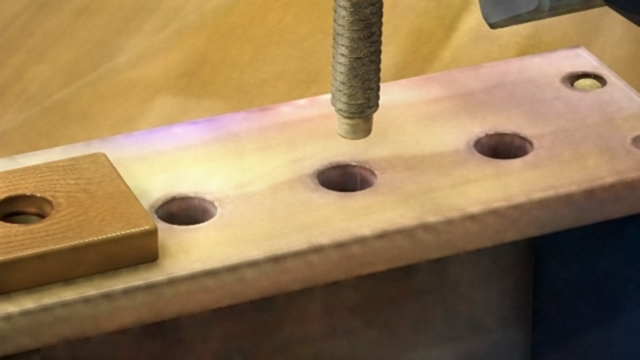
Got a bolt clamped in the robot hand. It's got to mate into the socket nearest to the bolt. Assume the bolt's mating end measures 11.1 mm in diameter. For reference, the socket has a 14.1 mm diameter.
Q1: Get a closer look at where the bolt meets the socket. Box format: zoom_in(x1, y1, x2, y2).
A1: zoom_in(200, 0, 530, 330)
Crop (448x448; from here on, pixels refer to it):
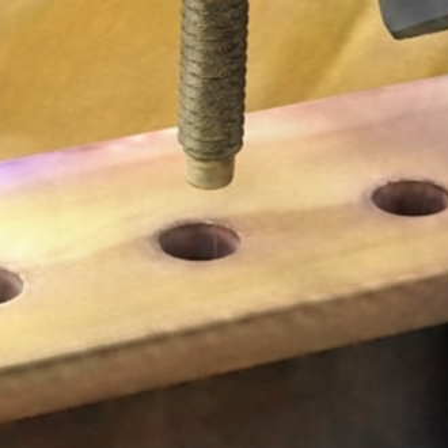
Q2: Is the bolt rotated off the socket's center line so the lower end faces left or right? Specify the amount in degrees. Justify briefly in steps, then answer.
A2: Lower end at [209, 179]
30 mm back along its center line: [214, 26]
If it were straight, that would be at [207, 20]
The difference has a component of 7.2 px right
At about 5.97 px/mm, that's 7.2 / 5.97 = 1.2 mm
Its tail end leans asin(1.2 / 30) = 2° that way, so its lower end points left
Answer: 2 degrees left
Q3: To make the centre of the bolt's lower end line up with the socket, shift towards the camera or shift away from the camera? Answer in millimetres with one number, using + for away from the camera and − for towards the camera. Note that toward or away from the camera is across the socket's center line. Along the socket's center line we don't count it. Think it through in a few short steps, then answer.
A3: Lower end at [209, 179], socket at [200, 240]
Gap along the axis ≈ 11.2 mm
Pushed straight in, it lands at [209, 236]
Its miss has a component of 4.2 px away from the camera
Scale that way ≈ 2.74 px/mm
Offset = 4.2 / 2.74 = 1.5 mm
Answer: -1.5
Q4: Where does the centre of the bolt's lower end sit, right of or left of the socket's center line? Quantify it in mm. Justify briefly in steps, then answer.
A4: Lower end at [209, 179], socket at [200, 240]
Gap along the axis ≈ 11.2 mm
Pushed straight in, it lands at [209, 236]
Its miss has a component of 9.8 px right
Scale that way ≈ 5.76 px/mm
Offset = 9.8 / 5.76 = 1.7 mm
Answer: 1.7 mm right
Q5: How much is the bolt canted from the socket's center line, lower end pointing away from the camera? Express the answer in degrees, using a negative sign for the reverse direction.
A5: 5
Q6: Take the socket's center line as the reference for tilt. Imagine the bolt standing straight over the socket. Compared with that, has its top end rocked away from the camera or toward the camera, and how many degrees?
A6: Toward the camera, 5 degrees.
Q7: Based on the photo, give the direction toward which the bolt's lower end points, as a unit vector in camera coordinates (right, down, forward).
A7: [-0.02, 0.84, 0.54]
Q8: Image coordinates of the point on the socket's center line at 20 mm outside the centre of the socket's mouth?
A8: [198, 137]
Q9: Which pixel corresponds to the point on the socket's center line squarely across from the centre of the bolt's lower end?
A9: [199, 183]
